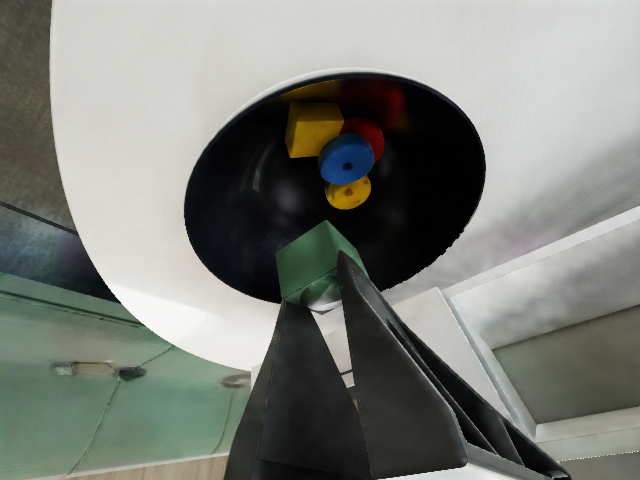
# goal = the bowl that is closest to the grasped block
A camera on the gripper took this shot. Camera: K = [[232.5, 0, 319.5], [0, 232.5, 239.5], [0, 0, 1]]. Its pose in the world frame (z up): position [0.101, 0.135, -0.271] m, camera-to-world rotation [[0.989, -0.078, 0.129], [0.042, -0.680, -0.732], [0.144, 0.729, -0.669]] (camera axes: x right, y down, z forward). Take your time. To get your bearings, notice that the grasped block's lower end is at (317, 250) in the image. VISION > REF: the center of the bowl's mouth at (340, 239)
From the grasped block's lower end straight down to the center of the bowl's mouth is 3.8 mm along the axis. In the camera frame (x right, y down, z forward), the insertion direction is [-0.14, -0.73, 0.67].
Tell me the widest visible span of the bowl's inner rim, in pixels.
300 px
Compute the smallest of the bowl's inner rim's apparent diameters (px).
216 px
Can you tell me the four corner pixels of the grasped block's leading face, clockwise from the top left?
(274, 252), (326, 218), (356, 248), (311, 275)
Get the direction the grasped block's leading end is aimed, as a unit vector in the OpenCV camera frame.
[-0.23, -0.73, 0.64]
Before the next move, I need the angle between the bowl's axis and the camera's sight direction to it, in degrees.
49 degrees
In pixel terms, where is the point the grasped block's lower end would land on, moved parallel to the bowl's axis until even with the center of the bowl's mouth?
(316, 245)
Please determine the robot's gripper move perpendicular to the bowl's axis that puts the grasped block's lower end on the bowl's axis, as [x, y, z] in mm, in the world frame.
[14.3, 4.5, 0.0]
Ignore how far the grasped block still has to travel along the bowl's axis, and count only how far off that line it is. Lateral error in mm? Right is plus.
-15.0 mm
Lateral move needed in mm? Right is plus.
15.0 mm
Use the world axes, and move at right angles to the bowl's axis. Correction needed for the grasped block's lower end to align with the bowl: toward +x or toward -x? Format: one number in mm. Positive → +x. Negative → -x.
14.3
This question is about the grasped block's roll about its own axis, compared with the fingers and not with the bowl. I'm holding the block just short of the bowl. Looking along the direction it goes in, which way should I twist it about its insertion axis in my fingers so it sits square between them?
Counterclockwise
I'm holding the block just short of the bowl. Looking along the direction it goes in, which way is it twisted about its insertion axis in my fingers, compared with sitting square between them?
Clockwise
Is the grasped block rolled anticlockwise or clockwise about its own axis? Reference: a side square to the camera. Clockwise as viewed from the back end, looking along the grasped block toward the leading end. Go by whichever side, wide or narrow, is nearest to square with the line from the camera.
Anticlockwise
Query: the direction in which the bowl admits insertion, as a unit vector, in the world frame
[0.00, 0.00, -1.00]
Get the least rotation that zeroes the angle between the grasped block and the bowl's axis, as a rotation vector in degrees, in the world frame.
[-1, -5, 0]
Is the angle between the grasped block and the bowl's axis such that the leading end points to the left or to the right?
Left
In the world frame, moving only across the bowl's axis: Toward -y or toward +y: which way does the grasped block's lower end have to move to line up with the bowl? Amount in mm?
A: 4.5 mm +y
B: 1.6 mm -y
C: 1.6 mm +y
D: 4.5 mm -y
A
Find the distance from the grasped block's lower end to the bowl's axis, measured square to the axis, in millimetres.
15.0 mm
